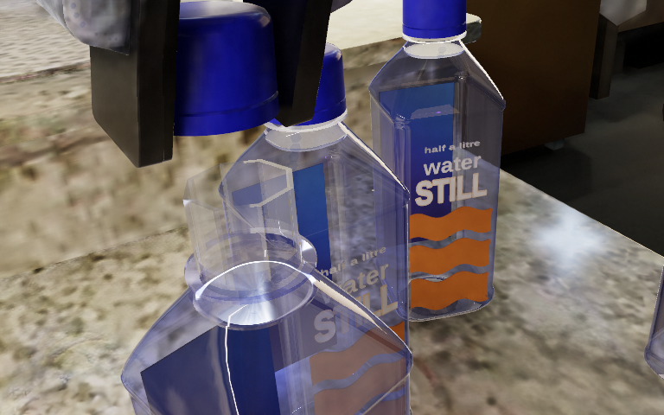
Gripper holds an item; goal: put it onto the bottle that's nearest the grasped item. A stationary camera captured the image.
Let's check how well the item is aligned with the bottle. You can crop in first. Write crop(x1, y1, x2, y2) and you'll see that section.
crop(60, 0, 430, 370)
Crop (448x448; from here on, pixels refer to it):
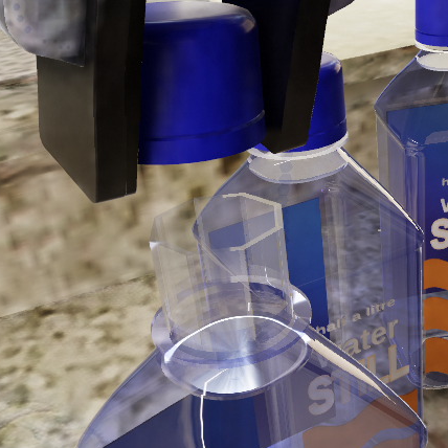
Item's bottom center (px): (179,137)
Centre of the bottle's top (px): (217,221)
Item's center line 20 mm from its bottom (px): (167,25)
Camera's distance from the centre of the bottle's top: 15.3 cm
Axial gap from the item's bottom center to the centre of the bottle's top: 16 mm

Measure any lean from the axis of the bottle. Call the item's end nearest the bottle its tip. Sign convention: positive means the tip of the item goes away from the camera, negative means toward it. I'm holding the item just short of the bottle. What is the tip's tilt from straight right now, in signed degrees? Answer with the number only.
-4

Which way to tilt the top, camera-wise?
Toward the camera.

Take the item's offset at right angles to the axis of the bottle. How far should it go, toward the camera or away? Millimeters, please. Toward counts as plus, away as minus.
+5 mm

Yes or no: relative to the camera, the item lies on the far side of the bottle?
Yes
